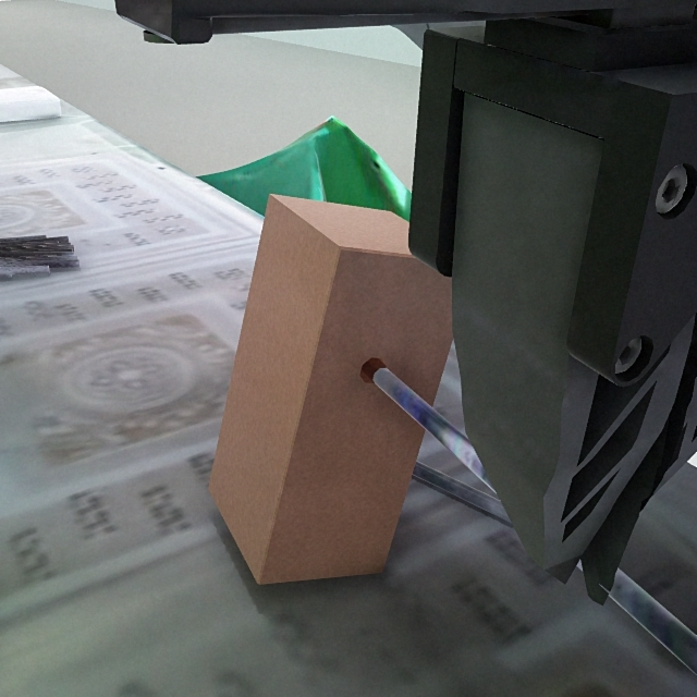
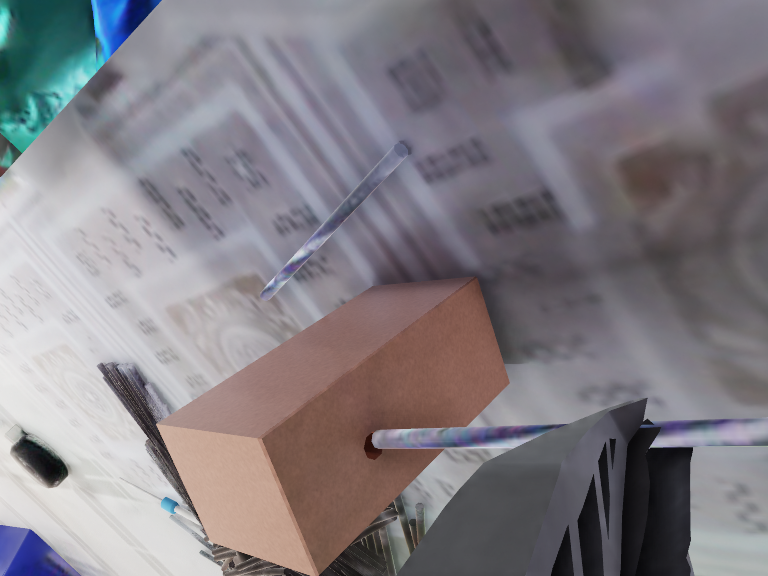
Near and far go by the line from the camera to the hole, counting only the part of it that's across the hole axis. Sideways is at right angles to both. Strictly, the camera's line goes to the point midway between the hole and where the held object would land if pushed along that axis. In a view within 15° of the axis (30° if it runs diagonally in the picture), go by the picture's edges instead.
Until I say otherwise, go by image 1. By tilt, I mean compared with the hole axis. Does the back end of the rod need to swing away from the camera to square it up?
No

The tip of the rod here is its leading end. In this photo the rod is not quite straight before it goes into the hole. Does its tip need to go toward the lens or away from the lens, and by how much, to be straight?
Away from the lens, 5°

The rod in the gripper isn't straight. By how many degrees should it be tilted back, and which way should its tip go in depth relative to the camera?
5°, tip away from the camera

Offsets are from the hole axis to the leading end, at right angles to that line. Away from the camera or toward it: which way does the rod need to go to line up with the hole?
toward
